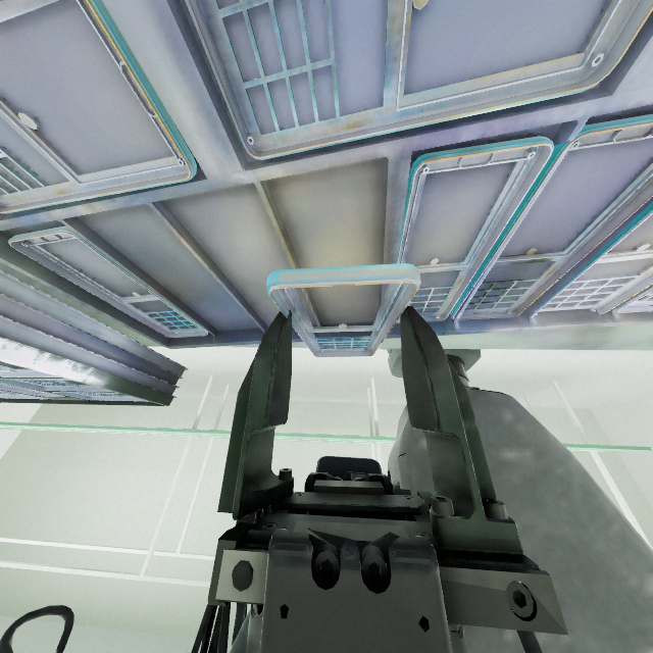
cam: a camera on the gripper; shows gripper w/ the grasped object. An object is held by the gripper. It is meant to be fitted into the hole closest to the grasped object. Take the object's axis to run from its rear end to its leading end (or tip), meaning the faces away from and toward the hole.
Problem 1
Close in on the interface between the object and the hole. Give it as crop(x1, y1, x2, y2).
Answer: crop(140, 60, 520, 440)
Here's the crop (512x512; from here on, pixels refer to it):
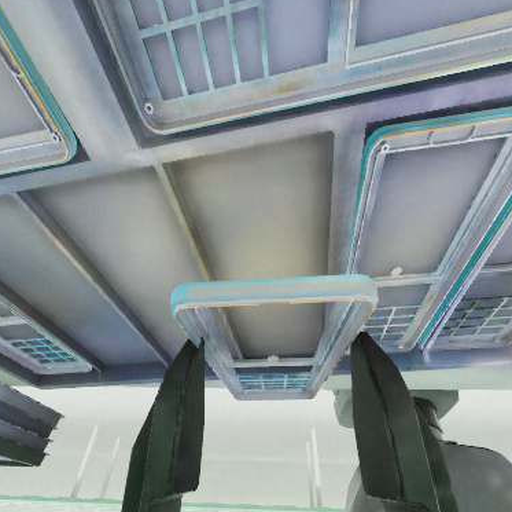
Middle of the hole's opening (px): (271,297)
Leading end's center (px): (272,358)
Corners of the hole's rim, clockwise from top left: (160,163), (336,123), (323,360), (245,365)
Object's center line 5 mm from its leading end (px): (273,368)
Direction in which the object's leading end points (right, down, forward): [0.00, -0.94, 0.33]
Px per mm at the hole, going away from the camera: 1.3
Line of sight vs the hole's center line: 45°
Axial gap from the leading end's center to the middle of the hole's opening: 38.2 mm
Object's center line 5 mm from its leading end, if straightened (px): (273,367)
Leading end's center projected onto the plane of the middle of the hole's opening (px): (272,301)
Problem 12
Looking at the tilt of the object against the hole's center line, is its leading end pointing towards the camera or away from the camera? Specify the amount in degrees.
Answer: Towards, 13°
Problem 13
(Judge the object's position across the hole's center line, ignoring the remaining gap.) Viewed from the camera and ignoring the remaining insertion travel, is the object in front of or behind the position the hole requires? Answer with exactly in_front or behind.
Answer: behind
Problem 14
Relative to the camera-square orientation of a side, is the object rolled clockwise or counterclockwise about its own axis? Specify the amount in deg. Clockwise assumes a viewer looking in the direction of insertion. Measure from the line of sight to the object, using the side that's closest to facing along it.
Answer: 0°
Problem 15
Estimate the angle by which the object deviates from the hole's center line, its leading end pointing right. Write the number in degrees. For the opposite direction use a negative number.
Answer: -1
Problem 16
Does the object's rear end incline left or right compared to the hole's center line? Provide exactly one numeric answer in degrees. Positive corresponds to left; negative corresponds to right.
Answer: -1
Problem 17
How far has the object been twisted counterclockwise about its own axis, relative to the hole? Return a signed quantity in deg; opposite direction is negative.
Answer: -6
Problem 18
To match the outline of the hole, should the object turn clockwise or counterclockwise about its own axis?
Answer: Counterclockwise
